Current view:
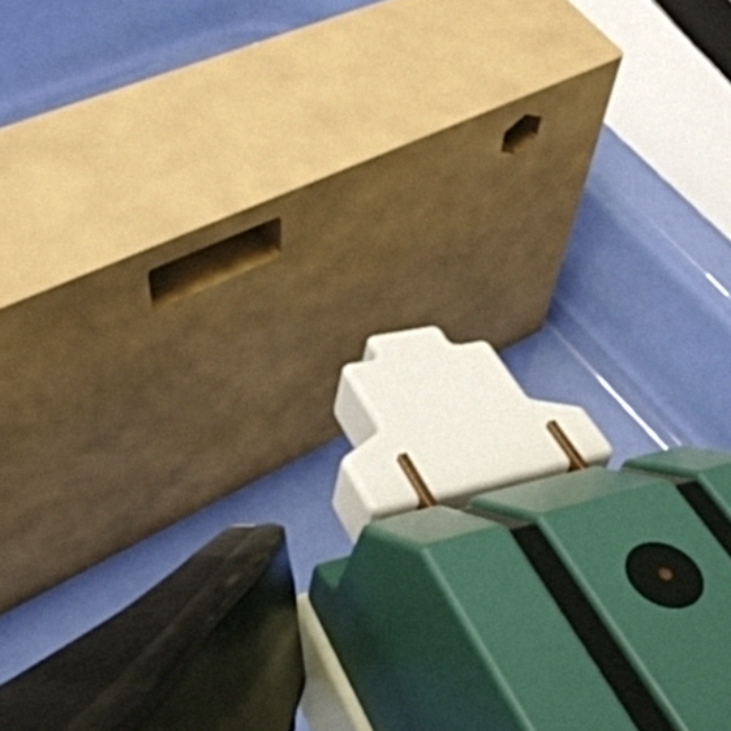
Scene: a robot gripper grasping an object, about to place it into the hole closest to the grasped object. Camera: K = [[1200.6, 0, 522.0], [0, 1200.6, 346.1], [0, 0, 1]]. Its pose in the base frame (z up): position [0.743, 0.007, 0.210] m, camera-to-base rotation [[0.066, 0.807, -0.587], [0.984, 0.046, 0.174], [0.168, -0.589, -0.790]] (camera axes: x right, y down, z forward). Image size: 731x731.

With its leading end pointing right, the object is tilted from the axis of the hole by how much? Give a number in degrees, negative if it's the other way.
5
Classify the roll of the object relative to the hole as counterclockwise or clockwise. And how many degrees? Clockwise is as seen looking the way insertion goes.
12° clockwise
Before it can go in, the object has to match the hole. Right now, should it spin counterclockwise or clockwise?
counterclockwise
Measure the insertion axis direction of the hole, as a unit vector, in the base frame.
[-0.83, -0.56, 0.00]
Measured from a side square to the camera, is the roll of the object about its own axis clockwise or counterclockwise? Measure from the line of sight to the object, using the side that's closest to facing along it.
Clockwise
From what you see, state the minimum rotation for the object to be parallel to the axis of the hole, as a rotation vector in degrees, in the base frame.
[-5, 8, 10]
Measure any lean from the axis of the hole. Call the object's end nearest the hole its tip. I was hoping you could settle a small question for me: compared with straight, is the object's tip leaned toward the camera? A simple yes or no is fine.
No
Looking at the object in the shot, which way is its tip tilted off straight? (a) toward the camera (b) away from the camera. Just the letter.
b
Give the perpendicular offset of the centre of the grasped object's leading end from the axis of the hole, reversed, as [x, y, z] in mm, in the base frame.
[3.2, -4.8, -15.5]
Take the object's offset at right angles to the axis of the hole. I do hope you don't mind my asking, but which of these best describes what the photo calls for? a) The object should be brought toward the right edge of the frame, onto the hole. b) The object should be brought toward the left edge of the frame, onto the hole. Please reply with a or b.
b
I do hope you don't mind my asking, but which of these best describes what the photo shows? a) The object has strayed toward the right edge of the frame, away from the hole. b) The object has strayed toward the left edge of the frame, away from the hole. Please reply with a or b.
a
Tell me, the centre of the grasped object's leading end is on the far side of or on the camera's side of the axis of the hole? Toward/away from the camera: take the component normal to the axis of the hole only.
Camera's side
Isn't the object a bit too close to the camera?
Yes
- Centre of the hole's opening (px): (217, 263)
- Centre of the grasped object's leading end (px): (396, 353)
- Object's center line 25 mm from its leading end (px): (489, 496)
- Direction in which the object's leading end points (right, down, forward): [-0.48, -0.65, 0.59]
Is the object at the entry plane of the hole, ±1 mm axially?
No
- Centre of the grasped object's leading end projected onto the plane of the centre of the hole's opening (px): (251, 174)
